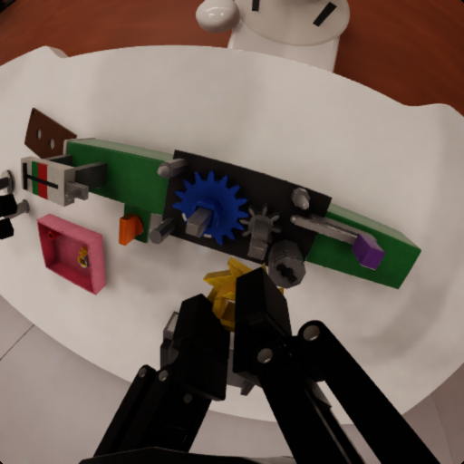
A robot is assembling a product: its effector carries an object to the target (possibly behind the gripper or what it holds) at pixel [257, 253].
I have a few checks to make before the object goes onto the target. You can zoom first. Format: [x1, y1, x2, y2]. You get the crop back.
[190, 210, 320, 340]
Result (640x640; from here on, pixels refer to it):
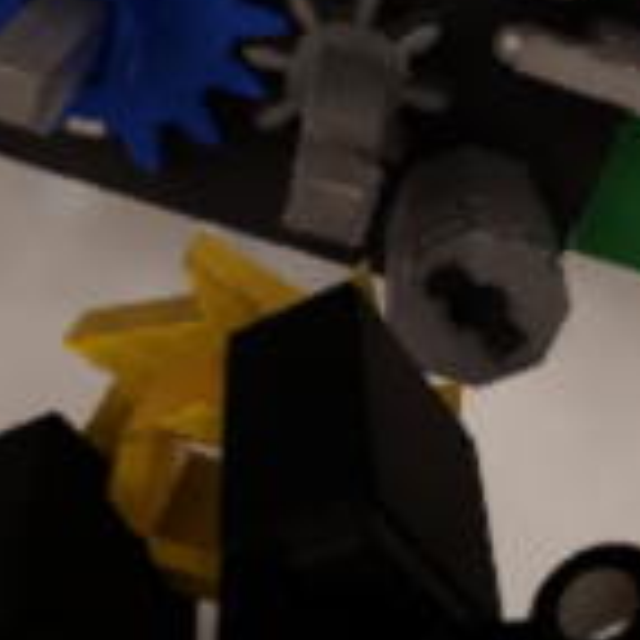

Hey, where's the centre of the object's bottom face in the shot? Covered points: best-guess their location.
[260, 414]

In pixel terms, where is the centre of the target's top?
[330, 213]

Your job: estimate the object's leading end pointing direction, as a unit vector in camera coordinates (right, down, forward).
[0.23, -0.25, 0.94]

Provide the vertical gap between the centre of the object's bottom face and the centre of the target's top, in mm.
25.0 mm

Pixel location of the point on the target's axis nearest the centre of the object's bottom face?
[309, 368]

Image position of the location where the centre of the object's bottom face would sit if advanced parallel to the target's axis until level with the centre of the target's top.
[291, 254]

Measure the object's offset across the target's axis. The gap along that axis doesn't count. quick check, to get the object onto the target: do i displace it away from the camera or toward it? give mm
toward the camera, 5.1 mm

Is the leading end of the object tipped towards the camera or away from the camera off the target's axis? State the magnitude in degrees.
Away, 7 degrees
